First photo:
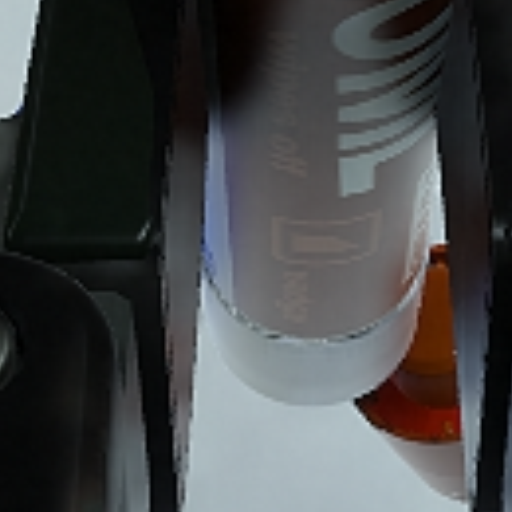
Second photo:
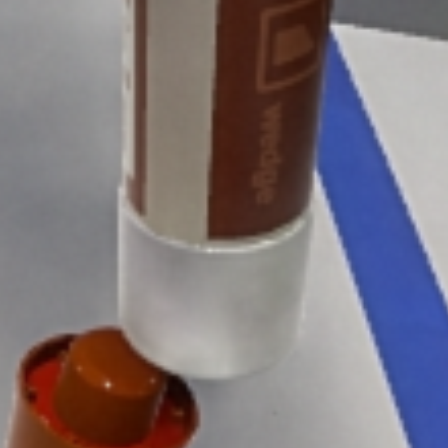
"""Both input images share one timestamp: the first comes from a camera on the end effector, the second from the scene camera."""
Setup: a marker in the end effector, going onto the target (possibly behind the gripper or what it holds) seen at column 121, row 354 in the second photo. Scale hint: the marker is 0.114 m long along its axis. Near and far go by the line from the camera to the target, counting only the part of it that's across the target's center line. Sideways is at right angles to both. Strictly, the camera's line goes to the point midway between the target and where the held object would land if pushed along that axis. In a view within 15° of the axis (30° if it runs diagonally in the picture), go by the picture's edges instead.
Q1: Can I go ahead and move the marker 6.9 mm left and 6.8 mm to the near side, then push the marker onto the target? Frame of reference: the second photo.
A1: No. Swing the marker's back end 13° right and 7° to the far side, pivoting on its bottom. Then make that move, and guide it straight on.
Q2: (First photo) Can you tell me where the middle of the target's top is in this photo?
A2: [430, 315]
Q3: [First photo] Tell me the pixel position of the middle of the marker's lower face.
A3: [312, 306]
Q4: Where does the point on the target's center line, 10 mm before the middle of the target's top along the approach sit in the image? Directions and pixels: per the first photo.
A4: [408, 265]
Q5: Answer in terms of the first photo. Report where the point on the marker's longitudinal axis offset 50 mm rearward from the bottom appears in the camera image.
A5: [321, 38]
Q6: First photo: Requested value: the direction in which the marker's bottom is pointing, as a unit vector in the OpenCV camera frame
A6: [-0.07, 0.45, 0.89]
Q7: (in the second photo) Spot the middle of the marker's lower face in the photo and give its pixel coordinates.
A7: [209, 320]
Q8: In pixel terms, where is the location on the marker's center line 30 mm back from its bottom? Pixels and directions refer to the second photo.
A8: [222, 71]
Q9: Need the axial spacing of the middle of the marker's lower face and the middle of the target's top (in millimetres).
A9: 2.7 mm
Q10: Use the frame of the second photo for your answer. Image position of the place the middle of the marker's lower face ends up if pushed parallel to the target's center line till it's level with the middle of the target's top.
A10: [201, 340]
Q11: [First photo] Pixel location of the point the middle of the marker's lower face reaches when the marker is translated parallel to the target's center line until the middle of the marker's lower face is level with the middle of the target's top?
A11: [319, 319]
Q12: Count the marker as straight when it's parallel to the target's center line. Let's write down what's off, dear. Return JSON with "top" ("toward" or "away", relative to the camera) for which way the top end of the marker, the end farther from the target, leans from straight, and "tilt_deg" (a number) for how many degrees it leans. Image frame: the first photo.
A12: {"top": "toward", "tilt_deg": 10}
